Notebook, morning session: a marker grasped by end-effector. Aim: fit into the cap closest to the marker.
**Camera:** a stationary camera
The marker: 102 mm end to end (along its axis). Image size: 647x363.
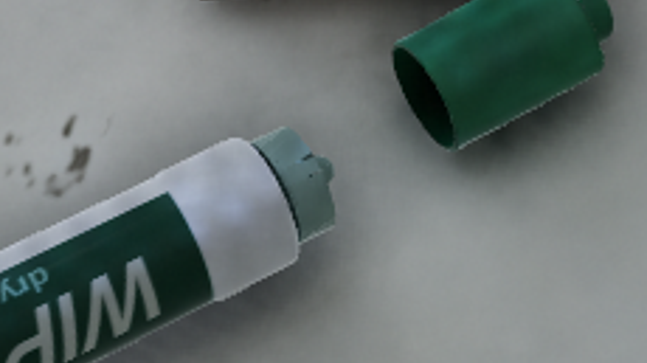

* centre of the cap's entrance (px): (423, 97)
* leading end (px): (332, 164)
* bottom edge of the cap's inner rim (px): (451, 147)
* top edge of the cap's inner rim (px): (396, 48)
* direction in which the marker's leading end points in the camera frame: [0.85, -0.39, 0.34]
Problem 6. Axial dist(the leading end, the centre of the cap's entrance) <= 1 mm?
no
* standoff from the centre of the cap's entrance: 16 mm
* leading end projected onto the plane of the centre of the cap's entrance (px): (438, 105)
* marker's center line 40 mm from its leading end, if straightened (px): (47, 323)
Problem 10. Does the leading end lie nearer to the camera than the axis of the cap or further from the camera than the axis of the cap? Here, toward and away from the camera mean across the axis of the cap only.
nearer
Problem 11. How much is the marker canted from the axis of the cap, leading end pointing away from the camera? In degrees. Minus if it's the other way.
4
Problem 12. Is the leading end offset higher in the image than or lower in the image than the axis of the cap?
lower
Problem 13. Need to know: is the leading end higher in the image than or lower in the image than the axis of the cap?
lower
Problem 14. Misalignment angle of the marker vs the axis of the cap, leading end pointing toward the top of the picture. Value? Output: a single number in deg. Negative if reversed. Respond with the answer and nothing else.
-3
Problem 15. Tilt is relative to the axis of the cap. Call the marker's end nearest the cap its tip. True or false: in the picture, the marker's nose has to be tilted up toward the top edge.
True
